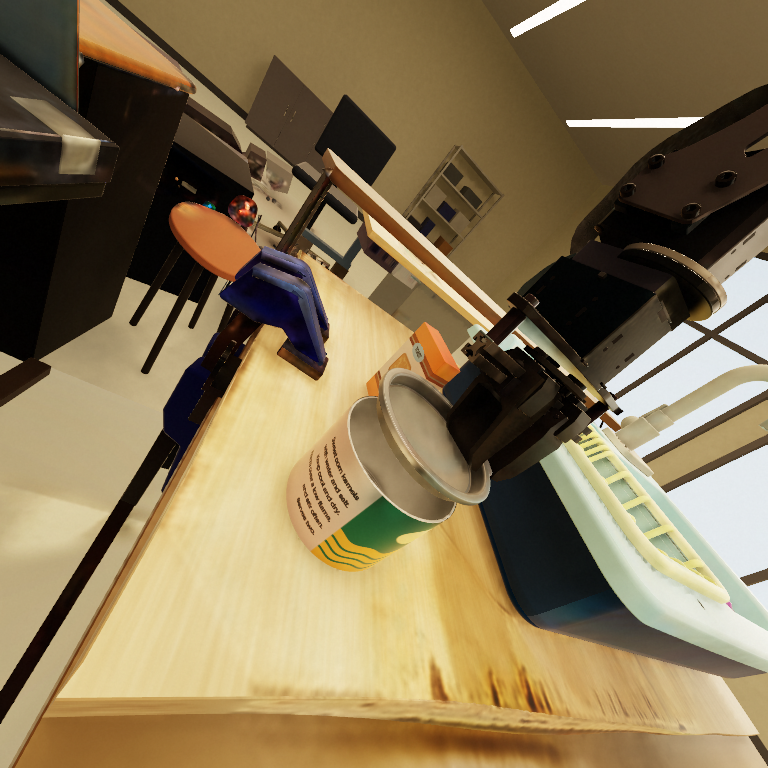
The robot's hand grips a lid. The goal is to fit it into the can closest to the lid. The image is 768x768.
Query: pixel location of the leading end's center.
(424, 438)
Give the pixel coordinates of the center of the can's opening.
(406, 451)
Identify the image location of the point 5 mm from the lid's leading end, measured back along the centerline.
(433, 432)
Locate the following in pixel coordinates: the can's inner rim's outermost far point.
(429, 432)
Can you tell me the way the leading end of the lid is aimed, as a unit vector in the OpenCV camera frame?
[-0.68, 0.60, 0.43]
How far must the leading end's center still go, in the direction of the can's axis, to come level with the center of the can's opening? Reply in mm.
10 mm
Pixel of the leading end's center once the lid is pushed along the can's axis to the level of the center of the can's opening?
(409, 450)
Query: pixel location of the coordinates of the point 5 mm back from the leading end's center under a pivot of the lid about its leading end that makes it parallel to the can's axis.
(432, 432)
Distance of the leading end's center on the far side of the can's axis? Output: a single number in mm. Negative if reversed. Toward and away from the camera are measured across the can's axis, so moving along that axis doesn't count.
3
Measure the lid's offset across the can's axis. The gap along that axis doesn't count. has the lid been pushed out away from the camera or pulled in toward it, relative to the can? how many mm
pushed out away from the camera, 3 mm
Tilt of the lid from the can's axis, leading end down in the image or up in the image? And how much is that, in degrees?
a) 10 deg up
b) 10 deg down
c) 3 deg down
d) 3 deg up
d
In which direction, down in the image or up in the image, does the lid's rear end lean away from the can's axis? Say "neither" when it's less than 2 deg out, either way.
down
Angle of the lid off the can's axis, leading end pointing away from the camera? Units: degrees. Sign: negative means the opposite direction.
-1
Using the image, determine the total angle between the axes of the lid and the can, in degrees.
4
